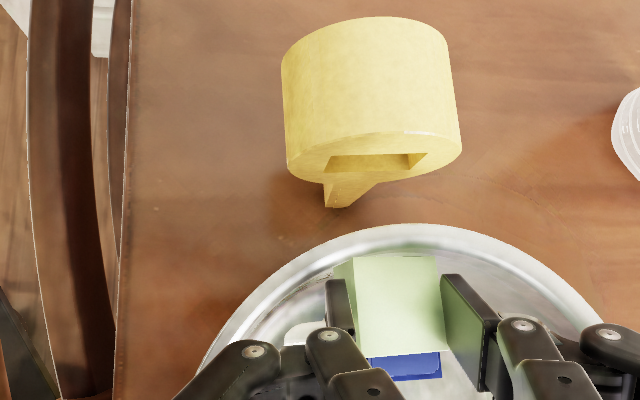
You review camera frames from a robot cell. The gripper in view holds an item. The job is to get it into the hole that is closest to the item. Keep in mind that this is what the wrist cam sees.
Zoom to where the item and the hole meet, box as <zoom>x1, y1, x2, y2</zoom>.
<zoom>240, 110, 530, 400</zoom>
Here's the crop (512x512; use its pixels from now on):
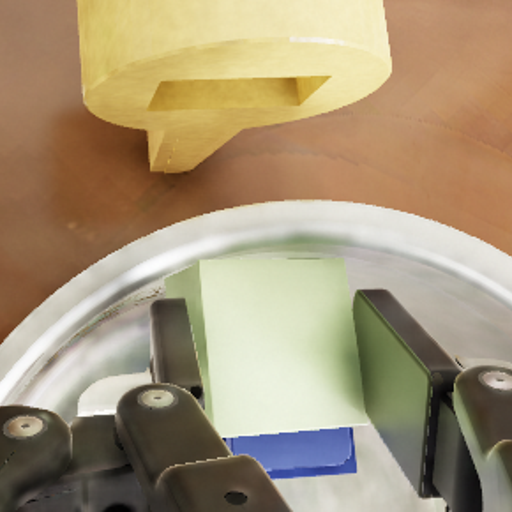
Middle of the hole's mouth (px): (235, 94)
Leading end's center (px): (252, 267)
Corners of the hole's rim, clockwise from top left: (161, 80), (333, 75), (299, 105), (145, 111)
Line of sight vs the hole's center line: 74°
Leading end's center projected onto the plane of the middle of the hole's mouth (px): (236, 110)
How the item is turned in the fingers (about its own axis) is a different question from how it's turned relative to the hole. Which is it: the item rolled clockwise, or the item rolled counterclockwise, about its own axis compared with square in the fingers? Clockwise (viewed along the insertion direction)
Clockwise
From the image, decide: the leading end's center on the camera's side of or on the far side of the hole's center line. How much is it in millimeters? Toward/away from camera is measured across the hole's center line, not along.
Far side, 12.7 mm
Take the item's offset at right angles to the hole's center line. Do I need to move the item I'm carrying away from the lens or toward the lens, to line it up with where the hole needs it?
I need to move it toward the lens.
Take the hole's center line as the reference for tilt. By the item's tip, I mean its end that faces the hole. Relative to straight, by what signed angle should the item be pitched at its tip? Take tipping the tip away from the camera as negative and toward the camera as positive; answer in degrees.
+4°
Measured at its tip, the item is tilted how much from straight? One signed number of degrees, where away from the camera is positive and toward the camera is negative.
+4°
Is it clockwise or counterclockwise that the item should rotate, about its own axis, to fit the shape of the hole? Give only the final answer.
Counterclockwise
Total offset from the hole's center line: 12.7 mm
